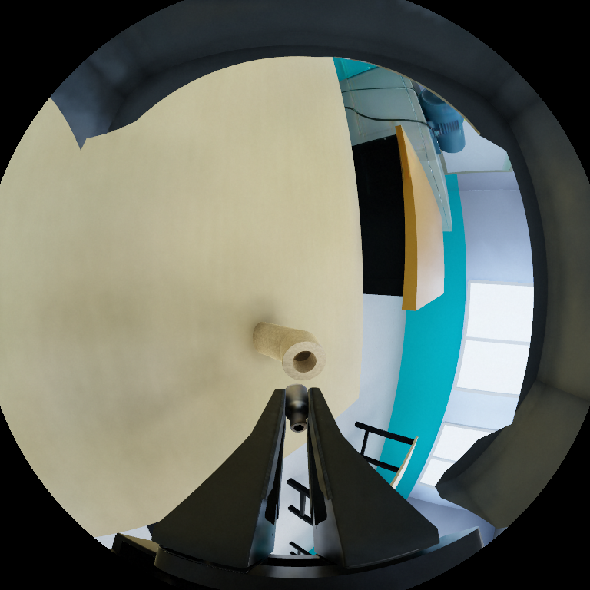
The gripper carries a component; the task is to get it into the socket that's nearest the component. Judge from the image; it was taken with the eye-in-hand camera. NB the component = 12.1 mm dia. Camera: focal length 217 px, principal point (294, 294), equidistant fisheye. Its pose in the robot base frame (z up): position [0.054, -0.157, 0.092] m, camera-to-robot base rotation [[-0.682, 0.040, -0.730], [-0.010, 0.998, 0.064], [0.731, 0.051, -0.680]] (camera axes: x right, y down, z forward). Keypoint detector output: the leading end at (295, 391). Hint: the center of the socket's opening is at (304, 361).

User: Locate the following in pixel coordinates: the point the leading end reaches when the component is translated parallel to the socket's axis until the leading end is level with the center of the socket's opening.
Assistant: (292, 377)

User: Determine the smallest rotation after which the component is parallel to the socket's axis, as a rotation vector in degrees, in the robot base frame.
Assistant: [6, -4, -4]

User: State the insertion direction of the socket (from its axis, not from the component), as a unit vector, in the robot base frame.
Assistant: [-0.64, -0.10, -0.76]

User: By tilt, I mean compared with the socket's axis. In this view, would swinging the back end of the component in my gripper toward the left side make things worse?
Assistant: Yes

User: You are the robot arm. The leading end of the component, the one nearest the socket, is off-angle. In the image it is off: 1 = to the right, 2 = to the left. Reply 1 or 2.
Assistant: 1

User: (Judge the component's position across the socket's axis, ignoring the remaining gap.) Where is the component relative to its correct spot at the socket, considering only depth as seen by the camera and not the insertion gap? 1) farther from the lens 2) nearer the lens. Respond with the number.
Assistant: 1

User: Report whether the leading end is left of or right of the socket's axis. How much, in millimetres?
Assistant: 9 mm left

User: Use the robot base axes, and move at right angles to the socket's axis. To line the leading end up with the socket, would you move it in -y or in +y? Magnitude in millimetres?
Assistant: 10 mm -y

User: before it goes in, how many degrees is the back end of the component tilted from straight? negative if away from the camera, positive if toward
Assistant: -6°

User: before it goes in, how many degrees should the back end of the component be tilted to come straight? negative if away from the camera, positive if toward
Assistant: +6°
